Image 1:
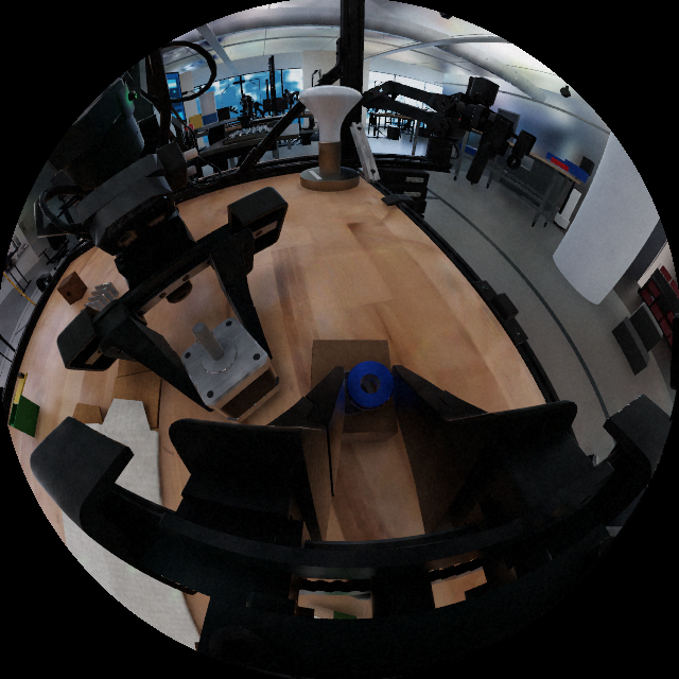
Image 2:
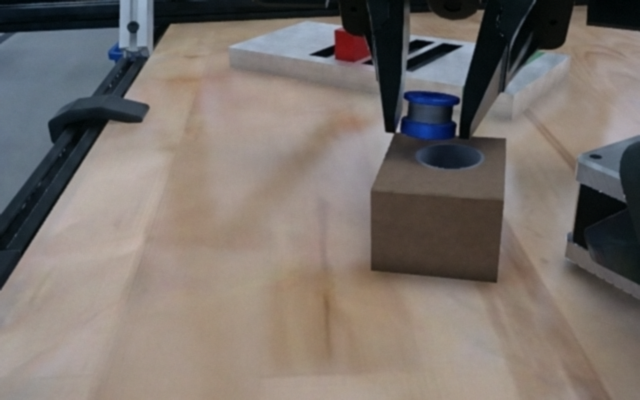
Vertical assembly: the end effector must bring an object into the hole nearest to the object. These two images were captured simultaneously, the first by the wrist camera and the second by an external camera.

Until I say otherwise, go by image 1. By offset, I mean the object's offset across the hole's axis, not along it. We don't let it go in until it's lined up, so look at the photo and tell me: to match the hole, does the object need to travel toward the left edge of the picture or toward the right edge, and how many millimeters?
Toward the left edge, 8.6 mm
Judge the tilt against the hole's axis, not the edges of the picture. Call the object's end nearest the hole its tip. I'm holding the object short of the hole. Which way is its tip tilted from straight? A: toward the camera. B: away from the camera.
B
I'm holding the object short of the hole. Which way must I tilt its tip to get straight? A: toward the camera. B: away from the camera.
A
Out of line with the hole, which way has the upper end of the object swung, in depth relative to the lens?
Toward the lens
